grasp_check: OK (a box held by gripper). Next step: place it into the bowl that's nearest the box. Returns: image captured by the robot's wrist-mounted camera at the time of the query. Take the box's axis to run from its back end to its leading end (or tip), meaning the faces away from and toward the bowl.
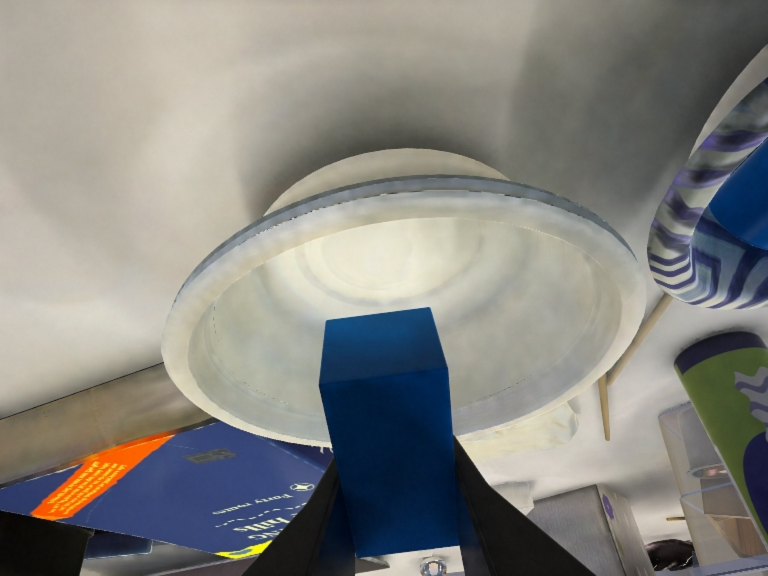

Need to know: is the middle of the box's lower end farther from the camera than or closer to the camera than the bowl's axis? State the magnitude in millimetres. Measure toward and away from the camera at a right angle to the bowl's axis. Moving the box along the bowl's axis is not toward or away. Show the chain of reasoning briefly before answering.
Leading end at [389, 399], bowl at [406, 368]
Gap along the axis ≈ 15.8 mm
Pushed straight in, it lands at [385, 353]
Its miss has a component of 17.4 px closer to the camera
Scale that way ≈ 1.48 px/mm
Offset = 17.4 / 1.48 = 11.8 mm
So: 11.8 mm closer
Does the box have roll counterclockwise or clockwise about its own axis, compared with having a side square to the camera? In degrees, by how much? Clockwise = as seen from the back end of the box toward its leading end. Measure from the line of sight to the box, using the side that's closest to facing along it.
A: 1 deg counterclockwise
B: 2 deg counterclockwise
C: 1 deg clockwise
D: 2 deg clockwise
B
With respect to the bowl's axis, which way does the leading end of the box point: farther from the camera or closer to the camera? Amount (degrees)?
26 deg farther
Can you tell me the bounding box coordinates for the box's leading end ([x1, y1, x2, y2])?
[325, 305, 444, 476]
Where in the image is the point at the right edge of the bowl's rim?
[612, 343]
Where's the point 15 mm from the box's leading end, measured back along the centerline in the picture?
[393, 434]
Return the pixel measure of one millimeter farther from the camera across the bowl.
1.4
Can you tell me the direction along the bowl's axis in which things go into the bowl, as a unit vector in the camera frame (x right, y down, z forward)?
[-0.09, -0.79, 0.61]
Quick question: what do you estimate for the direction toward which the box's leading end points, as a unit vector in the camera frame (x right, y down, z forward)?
[-0.05, -0.44, 0.90]
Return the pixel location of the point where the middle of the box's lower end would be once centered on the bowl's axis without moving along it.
[412, 412]
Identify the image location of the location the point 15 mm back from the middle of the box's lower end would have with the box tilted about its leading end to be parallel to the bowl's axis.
[395, 448]
